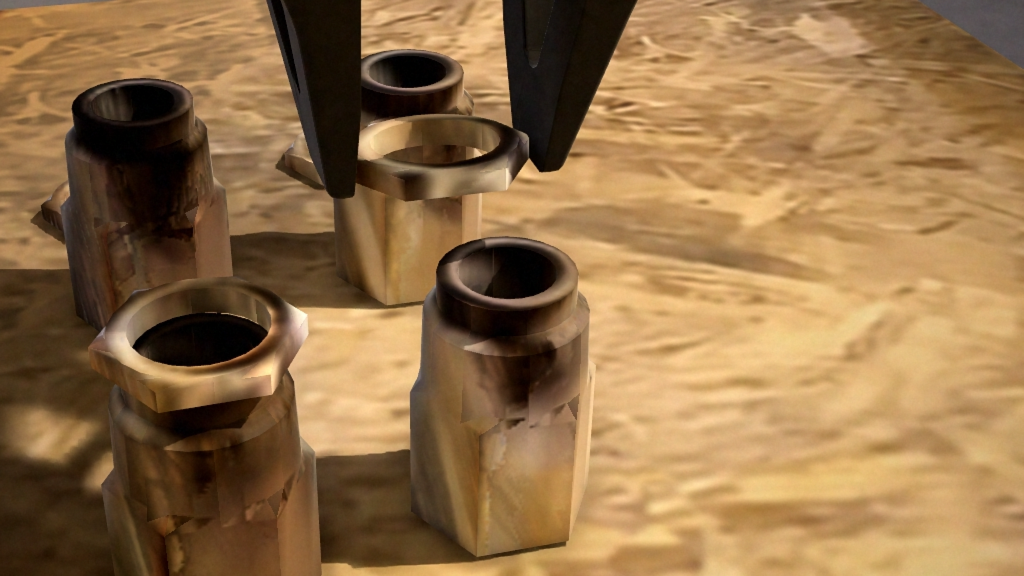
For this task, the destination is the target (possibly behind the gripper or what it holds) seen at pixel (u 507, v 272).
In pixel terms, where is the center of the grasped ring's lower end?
[436, 166]

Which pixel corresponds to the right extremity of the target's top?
[579, 273]

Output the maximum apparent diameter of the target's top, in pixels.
143 px

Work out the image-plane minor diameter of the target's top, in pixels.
75 px

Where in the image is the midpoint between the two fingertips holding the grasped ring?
[437, 167]

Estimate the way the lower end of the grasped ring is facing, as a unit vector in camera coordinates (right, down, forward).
[0.01, 0.91, 0.42]

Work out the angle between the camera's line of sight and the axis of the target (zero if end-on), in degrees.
58 degrees

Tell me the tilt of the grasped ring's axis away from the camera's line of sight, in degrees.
70 degrees

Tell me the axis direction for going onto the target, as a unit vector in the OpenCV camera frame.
[-0.03, 0.85, 0.53]

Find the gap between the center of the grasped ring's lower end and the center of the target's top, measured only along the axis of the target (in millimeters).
12.9 mm

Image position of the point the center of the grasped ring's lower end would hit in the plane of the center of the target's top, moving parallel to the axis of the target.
[436, 240]

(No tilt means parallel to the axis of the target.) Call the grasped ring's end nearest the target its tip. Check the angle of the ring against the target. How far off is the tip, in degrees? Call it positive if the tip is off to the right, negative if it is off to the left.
+2°

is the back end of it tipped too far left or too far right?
left

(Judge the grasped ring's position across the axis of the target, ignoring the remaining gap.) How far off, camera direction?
8.9 mm too far from the camera.

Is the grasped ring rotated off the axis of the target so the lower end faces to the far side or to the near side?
Near side

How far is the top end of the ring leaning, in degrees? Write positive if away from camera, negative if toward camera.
+7°

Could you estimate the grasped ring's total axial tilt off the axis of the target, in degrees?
8 degrees
